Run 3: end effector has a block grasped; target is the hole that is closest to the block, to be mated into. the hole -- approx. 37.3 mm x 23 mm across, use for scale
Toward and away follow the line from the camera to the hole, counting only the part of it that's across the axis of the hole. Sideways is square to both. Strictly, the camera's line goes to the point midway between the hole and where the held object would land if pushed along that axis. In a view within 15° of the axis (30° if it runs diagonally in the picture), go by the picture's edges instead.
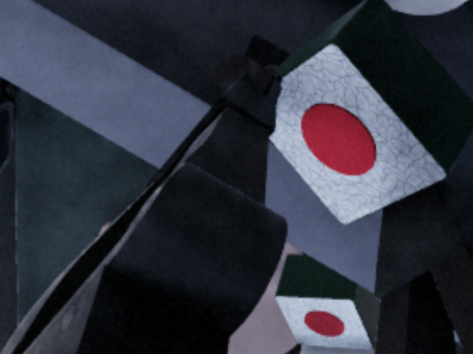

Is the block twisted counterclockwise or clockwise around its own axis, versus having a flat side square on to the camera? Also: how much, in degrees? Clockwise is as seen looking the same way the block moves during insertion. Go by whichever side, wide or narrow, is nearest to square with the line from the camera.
16° counterclockwise

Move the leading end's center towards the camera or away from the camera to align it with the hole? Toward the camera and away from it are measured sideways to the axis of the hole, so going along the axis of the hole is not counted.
Away

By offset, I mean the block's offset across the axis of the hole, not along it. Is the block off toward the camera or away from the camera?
toward the camera

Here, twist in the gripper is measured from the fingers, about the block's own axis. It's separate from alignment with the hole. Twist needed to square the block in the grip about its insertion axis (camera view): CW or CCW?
CCW

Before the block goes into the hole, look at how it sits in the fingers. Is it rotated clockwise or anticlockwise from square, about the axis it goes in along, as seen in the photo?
It's rotated clockwise from square.

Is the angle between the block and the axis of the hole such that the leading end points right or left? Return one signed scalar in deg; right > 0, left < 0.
-9

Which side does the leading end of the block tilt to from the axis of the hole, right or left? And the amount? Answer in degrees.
9° left

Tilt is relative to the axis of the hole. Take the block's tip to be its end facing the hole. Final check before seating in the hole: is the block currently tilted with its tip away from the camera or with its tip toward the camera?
It is tilted with its tip 3° away from the camera.

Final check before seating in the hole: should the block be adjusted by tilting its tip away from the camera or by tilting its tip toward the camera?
It should be adjusted by tilting its tip 3° toward the camera.

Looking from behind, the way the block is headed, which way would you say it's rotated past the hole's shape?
Clockwise.

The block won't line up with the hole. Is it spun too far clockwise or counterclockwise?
It's spun 17° too far clockwise.
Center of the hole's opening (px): x=301, y=97
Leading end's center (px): x=313, y=138
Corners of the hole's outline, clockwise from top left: x=254, y=32, x=367, y=100, x=352, y=167, x=228, y=93
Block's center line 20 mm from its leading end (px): x=364, y=107
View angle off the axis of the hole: 44°
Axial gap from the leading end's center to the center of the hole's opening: 11 mm
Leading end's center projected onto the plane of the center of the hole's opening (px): x=292, y=159
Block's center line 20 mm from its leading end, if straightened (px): x=356, y=94
